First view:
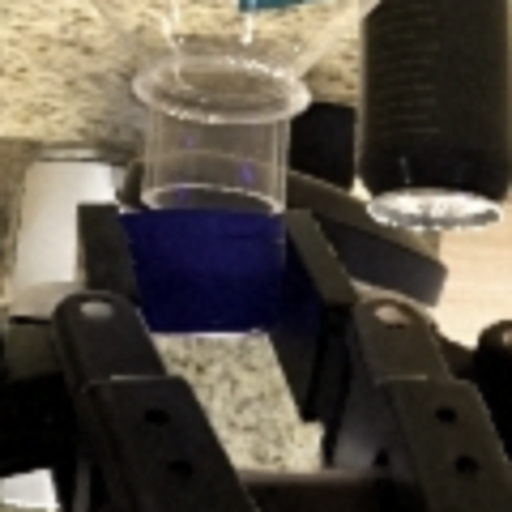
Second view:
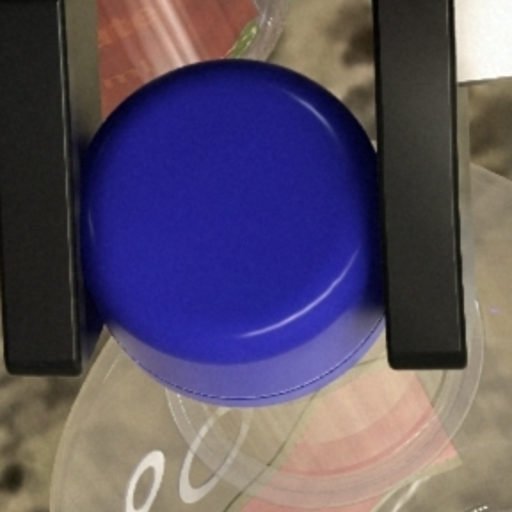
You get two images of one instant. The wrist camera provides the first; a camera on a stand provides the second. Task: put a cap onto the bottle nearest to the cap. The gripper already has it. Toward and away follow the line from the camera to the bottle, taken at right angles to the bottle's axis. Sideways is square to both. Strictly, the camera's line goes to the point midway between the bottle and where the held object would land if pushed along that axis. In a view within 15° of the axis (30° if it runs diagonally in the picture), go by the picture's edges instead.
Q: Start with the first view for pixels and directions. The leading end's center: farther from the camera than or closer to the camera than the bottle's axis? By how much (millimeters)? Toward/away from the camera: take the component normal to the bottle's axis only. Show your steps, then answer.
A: The first view: leading end at (198, 218), bottle at (212, 204)
The second view: leading end at (247, 254), bottle at (280, 280)
Let g be the gap along the axis, d the offset away from the first view's camera, and s the offset to the right in the first view
s ≈ -2.2 mm
In the first view it looks 2.5 mm out along the axis: 0.97 g + 0.24 d = 2.5
In the second view it looks 3.6 mm out along the axis: 0.39 g - 0.87 d - 0.29 s = 3.6
Solving: g = 3.1 mm, d = -2.0 mm
Answer: 2.0 mm closer

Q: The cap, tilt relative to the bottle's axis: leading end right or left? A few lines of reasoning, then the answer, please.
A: Leading end at (198, 218)
10 mm back along its center line: (197, 276)
If it were straight, that would be at (193, 275)
The difference has a component of 4.0 px right
At about 5.82 px/mm, that's 4.0 / 5.82 = 0.7 mm
Its rear end leans asin(0.7 / 10) = 4° that way, so its leading end points left
Answer: Left

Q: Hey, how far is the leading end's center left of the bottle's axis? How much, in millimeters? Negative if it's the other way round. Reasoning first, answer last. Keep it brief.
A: Leading end at (198, 218), bottle at (212, 204)
Gap along the axis ≈ 3.1 mm
Pushed straight on, it lands at (200, 200)
Its miss has a component of 12.6 px left
Scale that way ≈ 5.72 px/mm
Offset = 12.6 / 5.72 = 2.2 mm
Answer: 2.2

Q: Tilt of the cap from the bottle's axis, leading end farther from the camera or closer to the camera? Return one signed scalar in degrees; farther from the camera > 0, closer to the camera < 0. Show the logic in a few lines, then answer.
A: If it were straight, the cap would be seen about 77° from end-on
It's seen about 84° from end-on
Its rear end leans 84 - 77 = 7° farther from the camera, so its leading end points closer to the camera
Answer: -7
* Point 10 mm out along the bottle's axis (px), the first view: (207, 260)
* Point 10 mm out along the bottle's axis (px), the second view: (259, 243)
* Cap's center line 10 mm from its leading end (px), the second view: (235, 228)
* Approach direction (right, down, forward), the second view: [0.29, 0.33, 0.90]
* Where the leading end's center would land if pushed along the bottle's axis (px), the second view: (254, 265)

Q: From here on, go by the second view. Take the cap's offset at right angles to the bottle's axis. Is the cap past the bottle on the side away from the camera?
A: Yes

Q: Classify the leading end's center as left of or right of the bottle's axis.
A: Left

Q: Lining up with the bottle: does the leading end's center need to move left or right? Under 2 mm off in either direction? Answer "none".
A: none
